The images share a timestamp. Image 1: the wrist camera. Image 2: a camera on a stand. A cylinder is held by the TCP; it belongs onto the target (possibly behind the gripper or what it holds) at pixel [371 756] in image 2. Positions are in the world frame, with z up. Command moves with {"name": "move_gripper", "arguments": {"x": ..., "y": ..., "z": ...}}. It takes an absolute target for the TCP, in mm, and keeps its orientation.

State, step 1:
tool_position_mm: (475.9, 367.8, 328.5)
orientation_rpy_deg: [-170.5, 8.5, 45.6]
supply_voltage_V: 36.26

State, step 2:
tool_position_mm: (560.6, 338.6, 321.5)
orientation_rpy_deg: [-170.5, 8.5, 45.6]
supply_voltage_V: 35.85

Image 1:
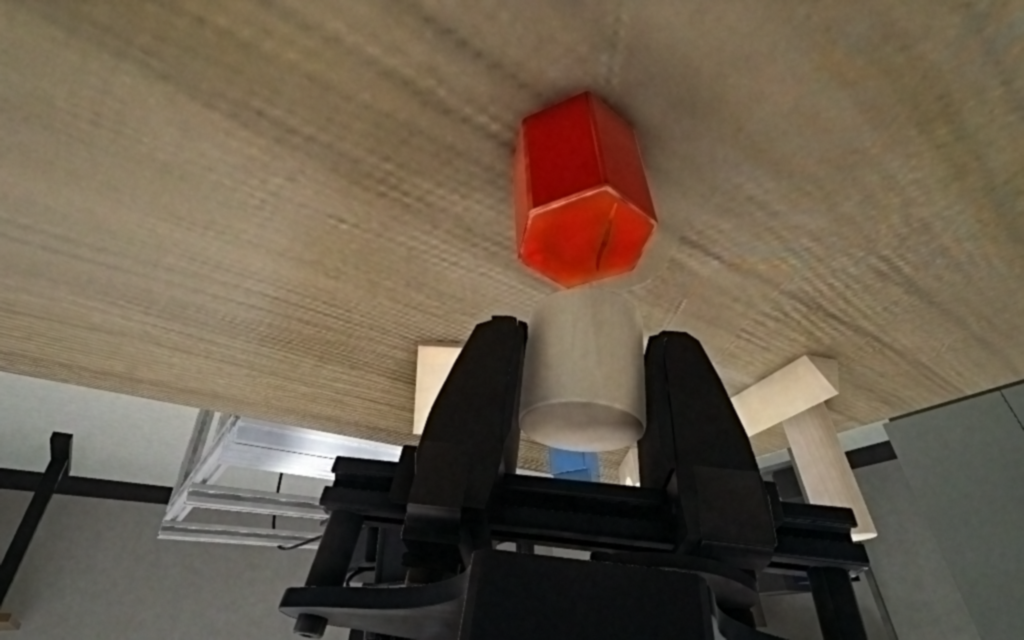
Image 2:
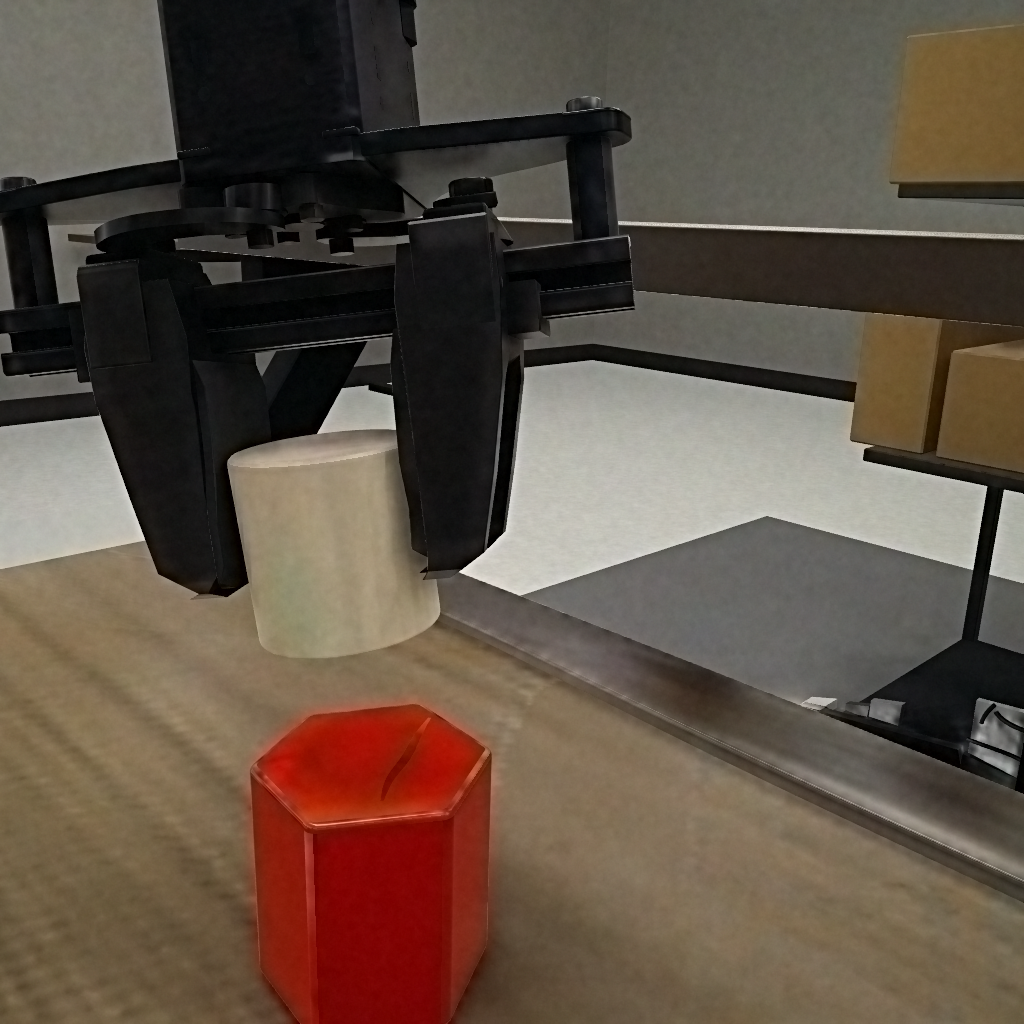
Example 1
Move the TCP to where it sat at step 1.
{"name": "move_gripper", "arguments": {"x": 475.9, "y": 367.8, "z": 328.5}}
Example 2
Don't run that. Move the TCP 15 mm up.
{"name": "move_gripper", "arguments": {"x": 560.6, "y": 338.6, "z": 336.5}}
